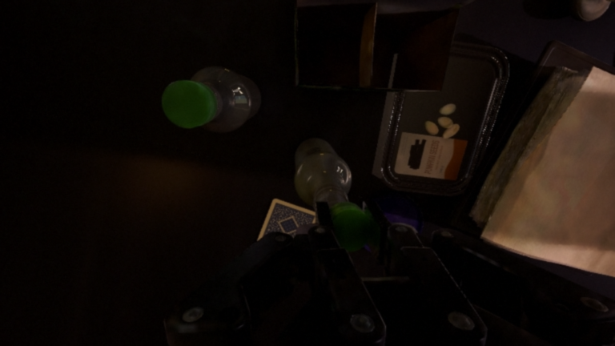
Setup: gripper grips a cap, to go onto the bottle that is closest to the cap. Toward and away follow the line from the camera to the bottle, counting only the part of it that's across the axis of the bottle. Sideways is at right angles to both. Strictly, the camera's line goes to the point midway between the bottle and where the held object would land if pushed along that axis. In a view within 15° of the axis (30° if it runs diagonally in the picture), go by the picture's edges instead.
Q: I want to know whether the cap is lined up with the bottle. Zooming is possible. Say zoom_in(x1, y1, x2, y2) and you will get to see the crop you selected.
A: zoom_in(290, 170, 390, 270)
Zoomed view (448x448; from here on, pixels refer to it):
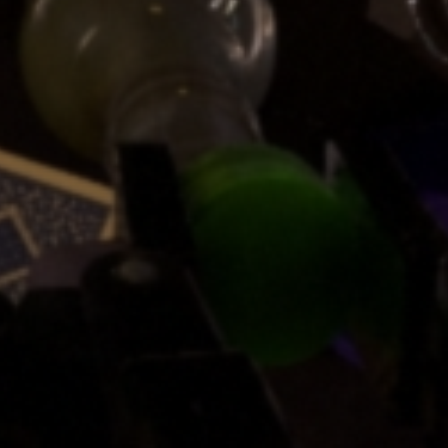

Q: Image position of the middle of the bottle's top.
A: [201, 200]

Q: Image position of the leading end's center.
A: [245, 229]

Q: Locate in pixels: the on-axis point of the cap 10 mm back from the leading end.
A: [258, 254]

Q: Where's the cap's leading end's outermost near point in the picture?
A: [214, 148]

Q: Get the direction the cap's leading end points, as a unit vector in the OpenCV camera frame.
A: [-0.03, -0.15, 0.99]

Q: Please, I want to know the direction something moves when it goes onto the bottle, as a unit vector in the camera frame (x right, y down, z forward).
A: [-0.06, -0.29, 0.96]

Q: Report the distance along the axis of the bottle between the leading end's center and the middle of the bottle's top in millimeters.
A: 4.7 mm

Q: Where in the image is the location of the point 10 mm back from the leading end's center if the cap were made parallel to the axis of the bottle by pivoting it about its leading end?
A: [260, 264]

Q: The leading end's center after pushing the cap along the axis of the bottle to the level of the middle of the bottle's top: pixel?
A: [239, 214]

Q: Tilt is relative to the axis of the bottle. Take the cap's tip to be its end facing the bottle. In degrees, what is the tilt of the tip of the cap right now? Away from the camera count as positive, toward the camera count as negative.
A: +8°

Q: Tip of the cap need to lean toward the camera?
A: Yes

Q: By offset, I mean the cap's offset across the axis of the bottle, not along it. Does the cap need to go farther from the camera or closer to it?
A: Closer to the camera, by 4.2 mm.

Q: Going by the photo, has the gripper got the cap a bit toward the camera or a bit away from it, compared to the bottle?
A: A bit away from the camera, 4.2 mm.

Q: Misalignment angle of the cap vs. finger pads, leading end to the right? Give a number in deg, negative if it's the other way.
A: 0
